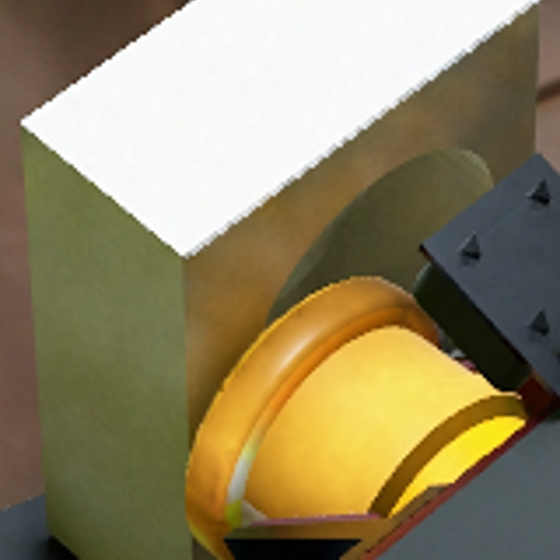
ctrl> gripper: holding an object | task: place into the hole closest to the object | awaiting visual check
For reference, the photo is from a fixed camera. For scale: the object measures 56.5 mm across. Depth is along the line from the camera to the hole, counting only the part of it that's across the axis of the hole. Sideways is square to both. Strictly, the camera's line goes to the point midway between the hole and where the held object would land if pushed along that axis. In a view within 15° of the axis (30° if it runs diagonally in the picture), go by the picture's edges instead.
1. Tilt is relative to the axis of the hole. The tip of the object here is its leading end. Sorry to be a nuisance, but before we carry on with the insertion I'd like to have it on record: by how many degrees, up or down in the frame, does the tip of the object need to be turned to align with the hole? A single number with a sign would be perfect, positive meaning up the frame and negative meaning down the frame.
+3°

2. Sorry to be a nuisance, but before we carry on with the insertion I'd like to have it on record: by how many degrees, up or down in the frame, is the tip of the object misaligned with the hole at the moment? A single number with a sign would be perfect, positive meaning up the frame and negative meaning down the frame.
-3°

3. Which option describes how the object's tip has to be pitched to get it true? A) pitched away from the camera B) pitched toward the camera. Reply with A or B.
B

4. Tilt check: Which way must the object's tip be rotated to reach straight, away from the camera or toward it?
The tip must be rotated 2° toward the camera.

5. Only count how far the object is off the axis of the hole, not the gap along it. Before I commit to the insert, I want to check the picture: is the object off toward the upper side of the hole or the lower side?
It's off toward the lower side in the picture.
